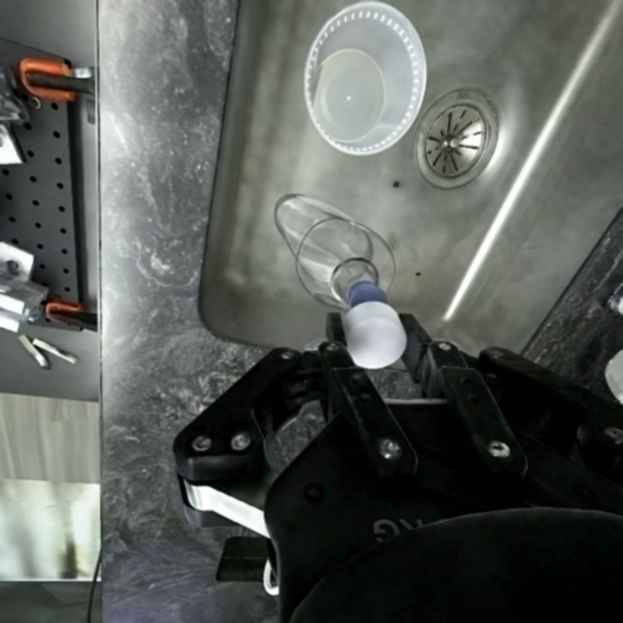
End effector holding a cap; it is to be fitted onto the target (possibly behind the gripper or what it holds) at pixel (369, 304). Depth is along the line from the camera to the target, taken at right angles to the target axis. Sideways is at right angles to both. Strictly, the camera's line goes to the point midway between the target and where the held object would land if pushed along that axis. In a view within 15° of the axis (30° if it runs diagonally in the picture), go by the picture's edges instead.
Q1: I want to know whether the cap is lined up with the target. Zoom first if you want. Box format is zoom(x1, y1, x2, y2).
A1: zoom(320, 250, 440, 370)
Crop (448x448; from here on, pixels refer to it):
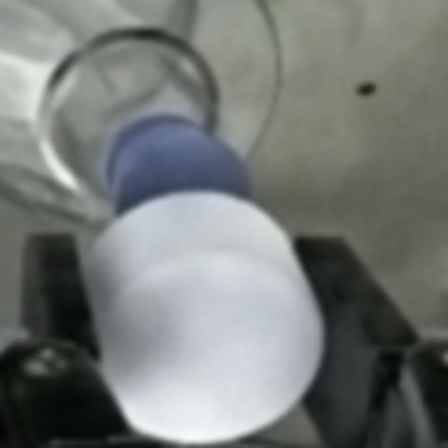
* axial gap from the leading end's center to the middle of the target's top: 4.9 mm
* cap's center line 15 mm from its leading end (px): (205, 345)
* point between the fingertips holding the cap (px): (185, 291)
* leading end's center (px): (186, 287)
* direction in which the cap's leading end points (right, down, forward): [0.00, -0.49, 0.87]
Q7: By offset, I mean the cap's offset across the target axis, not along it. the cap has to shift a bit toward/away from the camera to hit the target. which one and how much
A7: toward, 9.9 mm
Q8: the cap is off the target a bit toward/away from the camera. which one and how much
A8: away, 9.9 mm
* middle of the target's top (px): (183, 202)
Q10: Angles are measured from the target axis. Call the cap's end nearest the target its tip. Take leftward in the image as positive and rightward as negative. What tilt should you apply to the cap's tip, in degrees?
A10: 6°
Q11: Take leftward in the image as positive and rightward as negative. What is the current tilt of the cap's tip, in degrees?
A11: -6°
